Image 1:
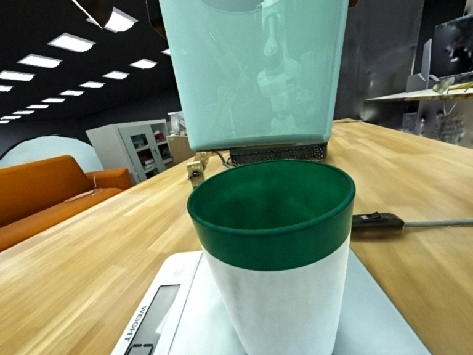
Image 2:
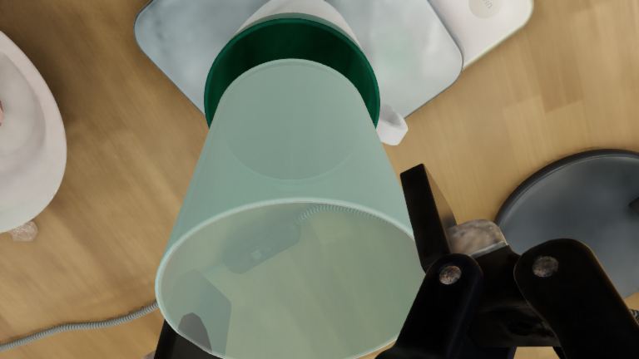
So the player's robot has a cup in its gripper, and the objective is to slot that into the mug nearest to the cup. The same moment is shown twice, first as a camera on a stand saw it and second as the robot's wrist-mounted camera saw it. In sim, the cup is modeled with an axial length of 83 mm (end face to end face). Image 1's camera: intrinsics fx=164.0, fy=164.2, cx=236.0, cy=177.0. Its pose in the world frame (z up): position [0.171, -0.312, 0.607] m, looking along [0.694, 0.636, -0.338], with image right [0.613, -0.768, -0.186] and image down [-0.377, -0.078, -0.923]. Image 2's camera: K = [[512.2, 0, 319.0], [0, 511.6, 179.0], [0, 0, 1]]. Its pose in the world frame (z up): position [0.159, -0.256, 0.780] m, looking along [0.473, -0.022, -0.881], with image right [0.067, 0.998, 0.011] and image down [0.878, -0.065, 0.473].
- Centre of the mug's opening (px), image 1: (262,181)
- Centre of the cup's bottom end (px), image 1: (256,148)
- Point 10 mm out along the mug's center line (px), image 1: (259,162)
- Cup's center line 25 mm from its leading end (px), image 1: (254,90)
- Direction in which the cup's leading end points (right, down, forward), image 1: [0.06, 0.99, 0.14]
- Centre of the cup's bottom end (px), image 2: (292,123)
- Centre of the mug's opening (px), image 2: (292,109)
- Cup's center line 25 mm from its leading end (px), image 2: (293,164)
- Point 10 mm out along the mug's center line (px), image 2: (291,117)
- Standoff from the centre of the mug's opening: 16.9 mm
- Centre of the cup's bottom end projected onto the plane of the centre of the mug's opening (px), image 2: (293,108)
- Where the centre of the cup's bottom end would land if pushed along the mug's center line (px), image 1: (261,181)
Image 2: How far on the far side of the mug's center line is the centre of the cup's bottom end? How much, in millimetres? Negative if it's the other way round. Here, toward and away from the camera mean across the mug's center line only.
-0.2
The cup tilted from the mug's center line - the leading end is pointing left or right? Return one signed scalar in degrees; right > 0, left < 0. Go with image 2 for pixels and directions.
-4
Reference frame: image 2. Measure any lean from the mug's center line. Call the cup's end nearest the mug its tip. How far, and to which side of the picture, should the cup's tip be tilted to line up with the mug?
4° to the right
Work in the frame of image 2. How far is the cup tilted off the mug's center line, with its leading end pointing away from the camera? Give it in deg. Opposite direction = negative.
-13
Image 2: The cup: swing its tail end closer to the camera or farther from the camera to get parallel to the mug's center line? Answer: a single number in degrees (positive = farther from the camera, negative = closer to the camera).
-13
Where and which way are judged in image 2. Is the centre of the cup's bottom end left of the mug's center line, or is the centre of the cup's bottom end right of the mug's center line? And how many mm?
0.5 mm right
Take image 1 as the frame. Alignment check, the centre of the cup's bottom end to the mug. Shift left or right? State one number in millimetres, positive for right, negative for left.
0.4
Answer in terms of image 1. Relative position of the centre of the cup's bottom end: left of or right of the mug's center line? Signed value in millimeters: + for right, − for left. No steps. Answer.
-0.4
